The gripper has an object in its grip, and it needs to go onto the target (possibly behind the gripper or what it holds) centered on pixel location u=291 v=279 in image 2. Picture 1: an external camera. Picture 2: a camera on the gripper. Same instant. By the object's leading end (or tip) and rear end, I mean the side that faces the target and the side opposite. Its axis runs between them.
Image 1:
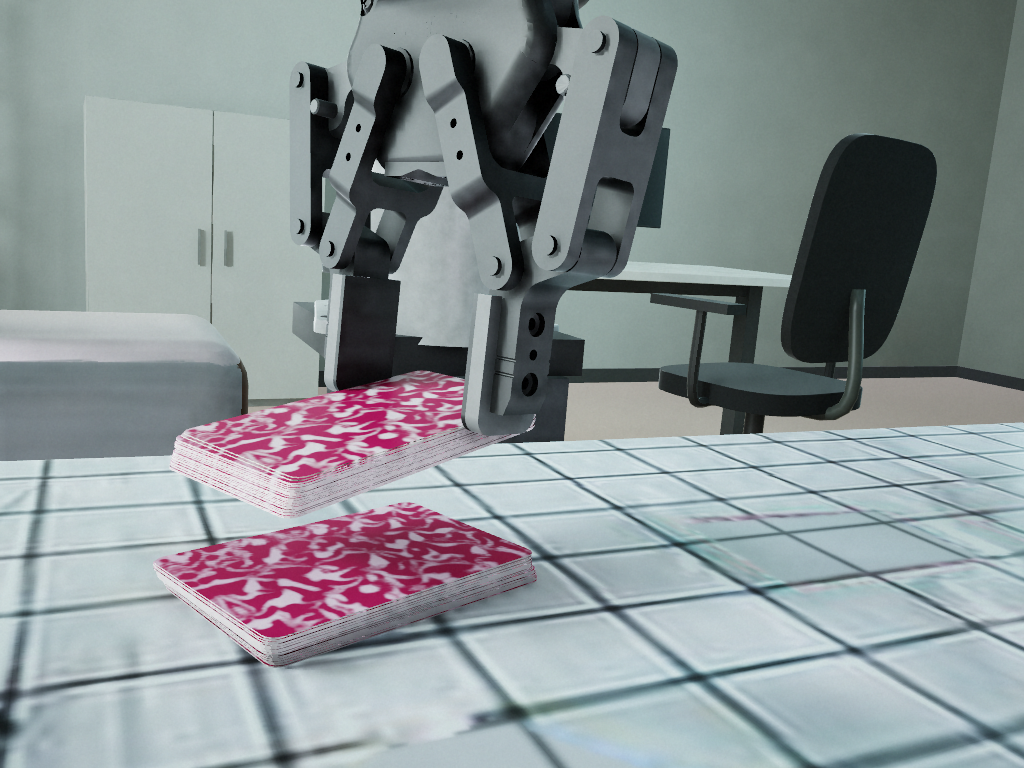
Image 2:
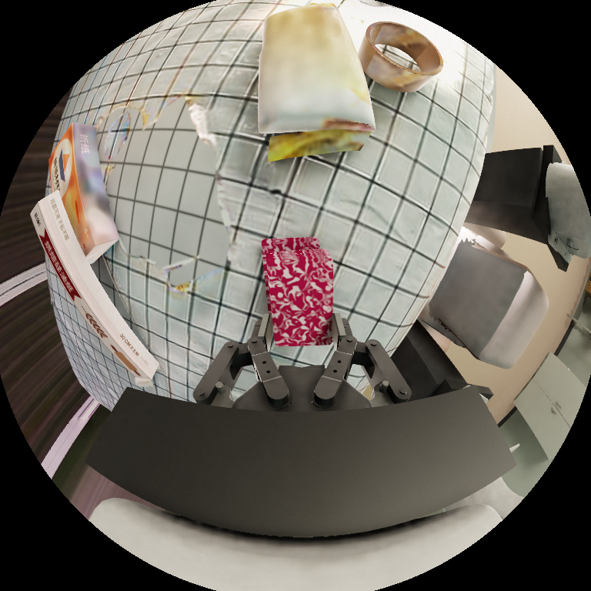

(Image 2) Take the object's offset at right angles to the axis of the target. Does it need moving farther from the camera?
No.

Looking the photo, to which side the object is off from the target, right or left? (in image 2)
Right

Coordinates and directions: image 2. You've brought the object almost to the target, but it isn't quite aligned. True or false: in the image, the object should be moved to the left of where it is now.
True

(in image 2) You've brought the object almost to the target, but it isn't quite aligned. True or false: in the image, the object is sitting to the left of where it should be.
False

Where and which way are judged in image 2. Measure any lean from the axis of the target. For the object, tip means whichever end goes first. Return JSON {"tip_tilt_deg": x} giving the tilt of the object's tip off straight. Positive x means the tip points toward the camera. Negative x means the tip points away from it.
{"tip_tilt_deg": -7}

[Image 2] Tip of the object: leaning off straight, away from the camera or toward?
Away
